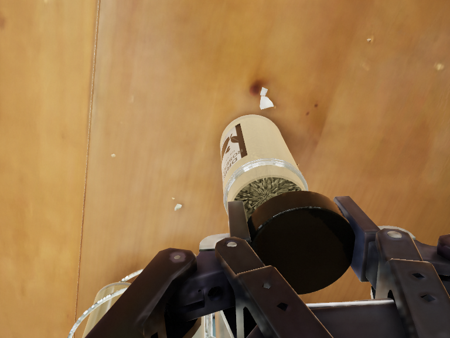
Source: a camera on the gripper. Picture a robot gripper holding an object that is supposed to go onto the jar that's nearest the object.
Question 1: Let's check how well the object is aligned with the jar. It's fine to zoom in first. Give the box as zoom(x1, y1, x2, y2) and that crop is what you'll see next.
zoom(170, 108, 400, 338)
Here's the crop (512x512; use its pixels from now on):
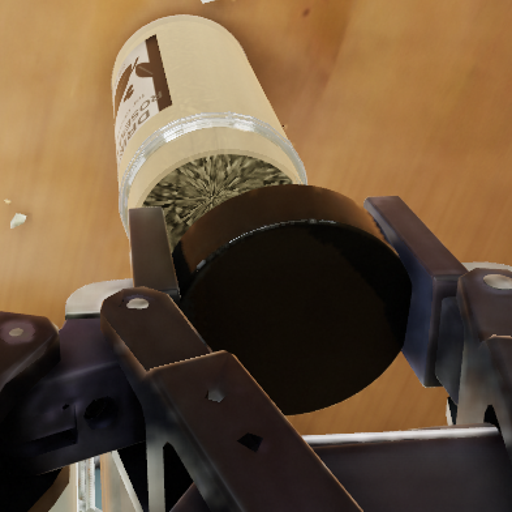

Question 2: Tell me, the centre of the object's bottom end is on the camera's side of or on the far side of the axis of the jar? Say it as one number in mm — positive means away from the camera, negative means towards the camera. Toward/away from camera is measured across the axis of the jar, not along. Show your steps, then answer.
Leading end at (277, 284), jar at (222, 231)
Gap along the axis ≈ 18.2 mm
Pushed straight on, it lands at (259, 233)
Its miss has a component of 12.0 px away from the camera
Scale that way ≈ 3.94 px/mm
Offset = 12.0 / 3.94 = 3.0 mm
Answer: 3.0

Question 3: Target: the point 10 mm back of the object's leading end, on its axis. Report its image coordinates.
(290, 317)

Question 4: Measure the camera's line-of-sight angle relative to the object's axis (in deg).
39°

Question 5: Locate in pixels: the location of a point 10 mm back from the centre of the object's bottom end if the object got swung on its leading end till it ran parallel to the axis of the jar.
(288, 316)
